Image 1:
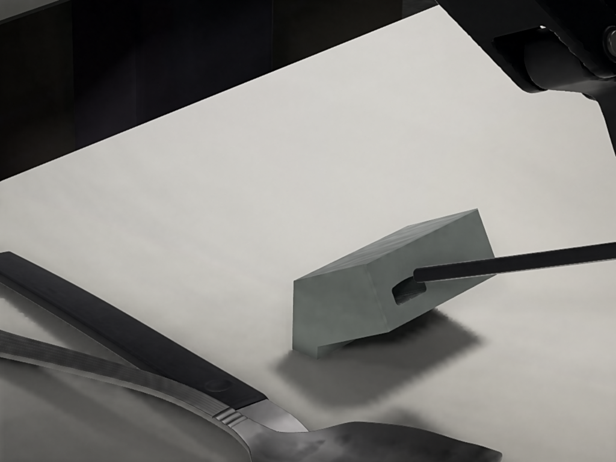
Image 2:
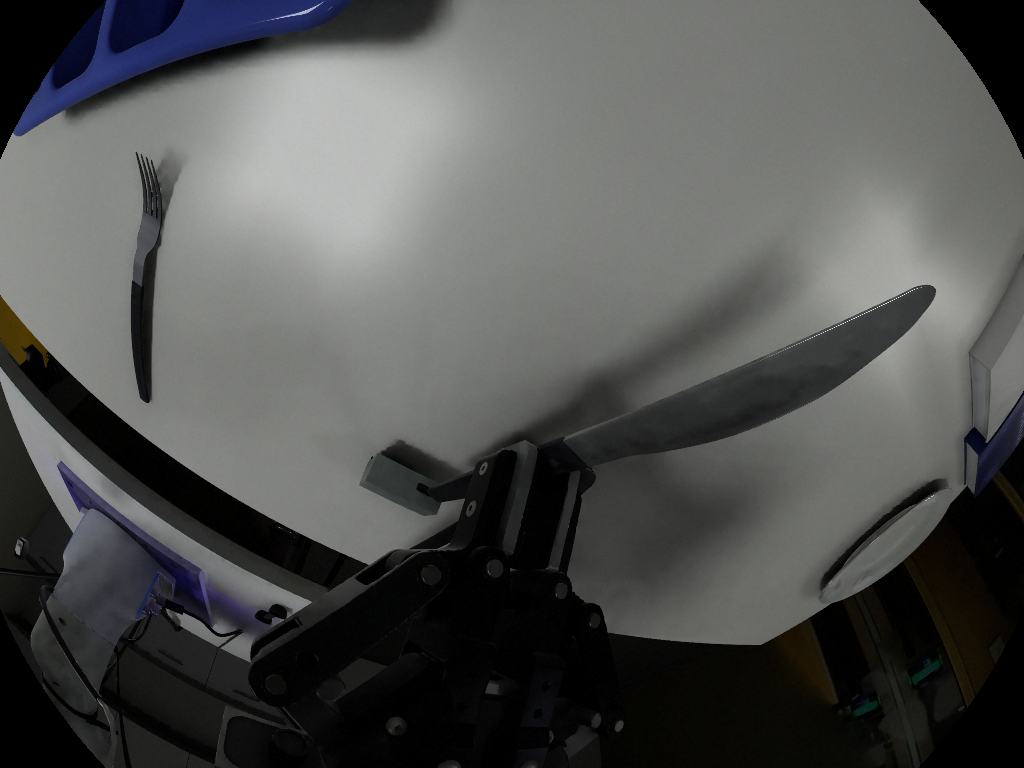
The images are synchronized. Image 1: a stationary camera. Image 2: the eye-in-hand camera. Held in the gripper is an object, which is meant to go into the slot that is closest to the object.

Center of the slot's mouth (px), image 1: [408, 288]
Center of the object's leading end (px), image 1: [425, 274]
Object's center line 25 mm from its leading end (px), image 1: [498, 264]
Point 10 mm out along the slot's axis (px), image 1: [438, 282]
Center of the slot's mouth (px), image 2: [426, 490]
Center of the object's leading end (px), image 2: [433, 495]
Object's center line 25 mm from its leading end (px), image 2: [453, 490]
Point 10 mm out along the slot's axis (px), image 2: [431, 488]
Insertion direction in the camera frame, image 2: [-0.50, 0.34, 0.80]
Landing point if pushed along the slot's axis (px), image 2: [428, 497]
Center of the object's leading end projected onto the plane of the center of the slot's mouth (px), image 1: [398, 280]
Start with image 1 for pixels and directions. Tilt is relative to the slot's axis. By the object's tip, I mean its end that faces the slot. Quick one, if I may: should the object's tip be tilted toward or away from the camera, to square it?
Toward
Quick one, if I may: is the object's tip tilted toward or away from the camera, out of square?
Away
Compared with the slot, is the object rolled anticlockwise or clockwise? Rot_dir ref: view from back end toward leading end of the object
Clockwise
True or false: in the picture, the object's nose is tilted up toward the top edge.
True
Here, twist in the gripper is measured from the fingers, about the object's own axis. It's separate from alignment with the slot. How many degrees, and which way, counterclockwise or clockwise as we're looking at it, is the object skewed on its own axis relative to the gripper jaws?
16.1 degrees clockwise
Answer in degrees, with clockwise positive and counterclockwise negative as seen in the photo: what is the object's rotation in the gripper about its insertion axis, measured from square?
+16.1°
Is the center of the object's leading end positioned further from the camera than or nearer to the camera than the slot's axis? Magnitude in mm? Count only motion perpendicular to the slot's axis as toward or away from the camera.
3 mm nearer
